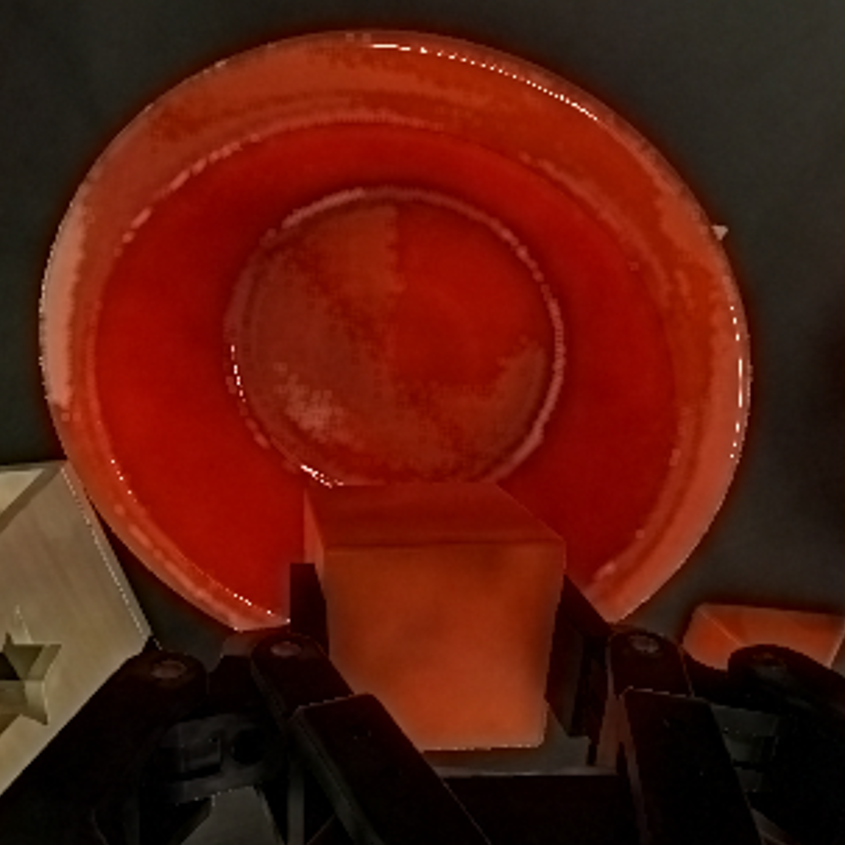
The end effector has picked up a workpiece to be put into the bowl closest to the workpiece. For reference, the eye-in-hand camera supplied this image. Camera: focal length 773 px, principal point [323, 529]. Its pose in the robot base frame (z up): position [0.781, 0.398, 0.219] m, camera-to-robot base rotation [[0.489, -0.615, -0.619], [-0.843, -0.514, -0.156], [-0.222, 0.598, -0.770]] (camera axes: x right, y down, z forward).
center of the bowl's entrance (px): [358, 444]
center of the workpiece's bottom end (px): [397, 571]
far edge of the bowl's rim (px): [308, 638]
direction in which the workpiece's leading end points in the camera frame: [-0.05, -0.37, 0.93]
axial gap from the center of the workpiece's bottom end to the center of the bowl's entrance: 18.9 mm
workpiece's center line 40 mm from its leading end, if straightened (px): [369, 690]
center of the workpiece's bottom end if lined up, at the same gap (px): [343, 485]

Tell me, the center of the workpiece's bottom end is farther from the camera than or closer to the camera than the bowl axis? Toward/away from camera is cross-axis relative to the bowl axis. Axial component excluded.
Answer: farther

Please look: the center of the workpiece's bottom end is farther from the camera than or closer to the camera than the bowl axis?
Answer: farther

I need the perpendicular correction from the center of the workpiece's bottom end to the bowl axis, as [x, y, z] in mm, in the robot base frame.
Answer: [13.6, 24.5, 0.0]

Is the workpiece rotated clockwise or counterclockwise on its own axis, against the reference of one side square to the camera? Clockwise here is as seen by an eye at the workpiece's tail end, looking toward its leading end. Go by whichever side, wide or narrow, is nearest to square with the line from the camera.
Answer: clockwise

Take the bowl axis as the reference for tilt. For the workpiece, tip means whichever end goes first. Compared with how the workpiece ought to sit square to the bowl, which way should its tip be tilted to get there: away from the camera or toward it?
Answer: Toward it

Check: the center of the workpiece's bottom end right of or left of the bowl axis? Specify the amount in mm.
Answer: right, 18.6 mm

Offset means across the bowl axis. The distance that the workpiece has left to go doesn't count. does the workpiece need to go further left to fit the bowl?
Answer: yes

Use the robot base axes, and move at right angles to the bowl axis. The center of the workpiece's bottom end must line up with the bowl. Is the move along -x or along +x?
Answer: +x

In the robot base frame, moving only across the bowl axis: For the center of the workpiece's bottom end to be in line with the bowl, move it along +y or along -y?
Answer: +y
